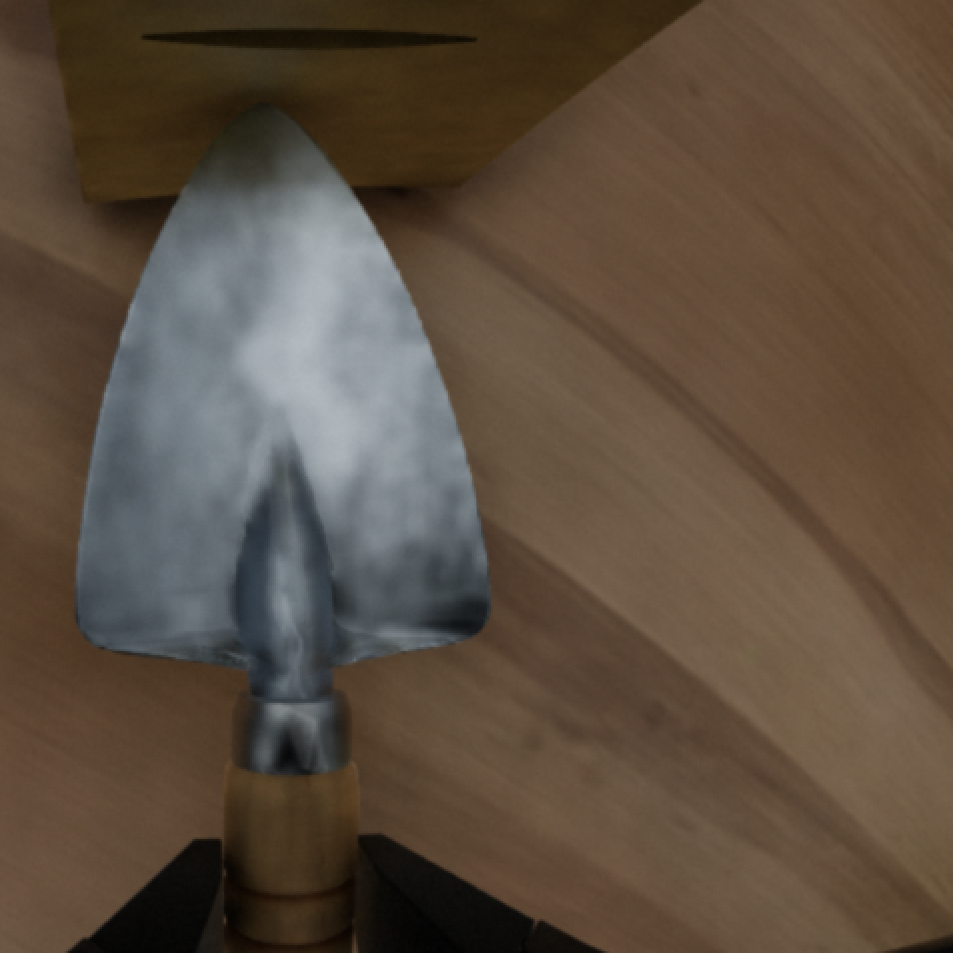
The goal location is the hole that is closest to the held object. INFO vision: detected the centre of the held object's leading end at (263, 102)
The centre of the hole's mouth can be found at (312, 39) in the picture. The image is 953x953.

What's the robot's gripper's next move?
Swing the held object's back end 4 degrees right and 7 degrees away from the camera, pivoting on its leading end. Shift the held object 7 mm right and 15 mm toward the camera. Then push it straight in.
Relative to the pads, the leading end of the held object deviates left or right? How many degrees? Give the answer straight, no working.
0 degrees
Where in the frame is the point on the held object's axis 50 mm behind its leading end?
(281, 464)
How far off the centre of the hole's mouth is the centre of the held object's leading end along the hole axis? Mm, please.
1 mm
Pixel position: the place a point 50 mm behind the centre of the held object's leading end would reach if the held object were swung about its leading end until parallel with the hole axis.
(309, 465)
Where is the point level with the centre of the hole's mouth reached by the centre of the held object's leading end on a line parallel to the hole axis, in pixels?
(262, 94)
